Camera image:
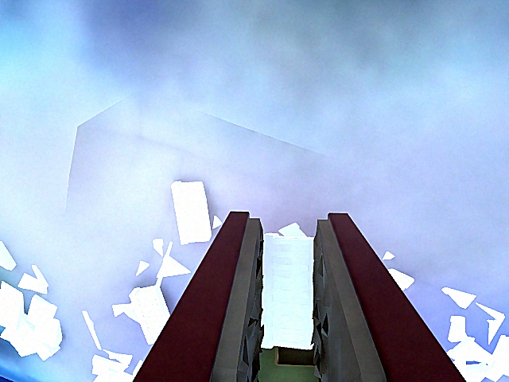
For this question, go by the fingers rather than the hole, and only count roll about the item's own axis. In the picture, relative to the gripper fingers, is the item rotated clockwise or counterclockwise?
It's rotated clockwise.
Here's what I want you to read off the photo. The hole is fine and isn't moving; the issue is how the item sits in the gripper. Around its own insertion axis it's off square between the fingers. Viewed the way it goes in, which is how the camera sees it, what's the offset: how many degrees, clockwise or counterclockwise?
12 degrees clockwise
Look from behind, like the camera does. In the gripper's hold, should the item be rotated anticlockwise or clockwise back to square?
It should be rotated anticlockwise by 12 degrees.
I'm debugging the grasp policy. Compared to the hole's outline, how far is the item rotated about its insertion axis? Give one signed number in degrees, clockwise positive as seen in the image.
11°
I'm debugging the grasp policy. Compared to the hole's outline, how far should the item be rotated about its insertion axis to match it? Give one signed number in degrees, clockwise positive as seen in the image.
-11°
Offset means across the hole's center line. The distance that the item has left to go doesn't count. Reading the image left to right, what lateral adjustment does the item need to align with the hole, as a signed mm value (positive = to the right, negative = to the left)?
+2.9 mm
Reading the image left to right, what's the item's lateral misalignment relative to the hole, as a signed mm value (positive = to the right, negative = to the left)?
-2.9 mm
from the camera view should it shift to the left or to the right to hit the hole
to the right
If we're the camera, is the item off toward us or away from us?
toward us
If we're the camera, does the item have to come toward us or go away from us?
away from us
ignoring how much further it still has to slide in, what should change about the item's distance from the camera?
make it farther
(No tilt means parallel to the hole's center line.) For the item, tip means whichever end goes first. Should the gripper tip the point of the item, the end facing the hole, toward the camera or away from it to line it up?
Away from it
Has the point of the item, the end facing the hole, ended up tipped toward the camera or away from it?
Toward the camera
